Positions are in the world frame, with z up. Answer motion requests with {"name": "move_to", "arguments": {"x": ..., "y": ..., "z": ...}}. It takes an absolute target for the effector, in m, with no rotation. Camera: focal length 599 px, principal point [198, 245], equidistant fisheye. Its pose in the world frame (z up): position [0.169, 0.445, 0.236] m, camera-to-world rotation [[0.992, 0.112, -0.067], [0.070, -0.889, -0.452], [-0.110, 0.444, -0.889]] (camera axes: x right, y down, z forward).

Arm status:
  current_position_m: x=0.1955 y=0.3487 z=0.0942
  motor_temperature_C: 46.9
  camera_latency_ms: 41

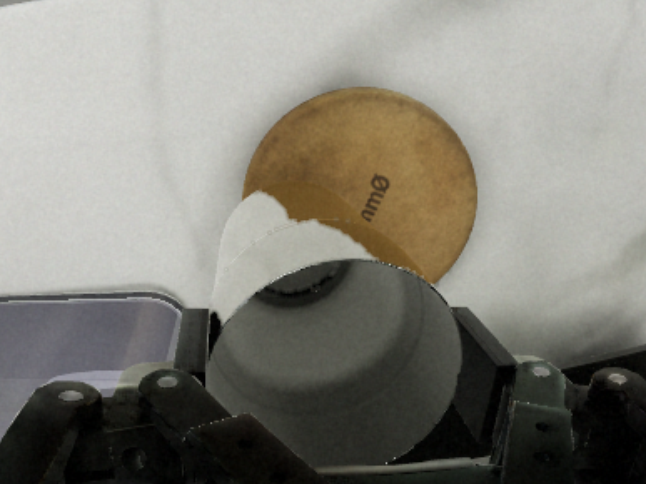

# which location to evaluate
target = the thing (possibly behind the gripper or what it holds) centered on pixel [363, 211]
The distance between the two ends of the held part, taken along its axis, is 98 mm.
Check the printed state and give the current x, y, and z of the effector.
x=0.1955 y=0.3487 z=0.0942

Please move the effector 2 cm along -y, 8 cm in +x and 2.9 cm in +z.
{"name": "move_to", "arguments": {"x": 0.2755, "y": 0.3287, "z": 0.1232}}

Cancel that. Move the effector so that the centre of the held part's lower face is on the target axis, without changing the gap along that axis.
{"name": "move_to", "arguments": {"x": 0.2245, "y": 0.3619, "z": 0.0942}}
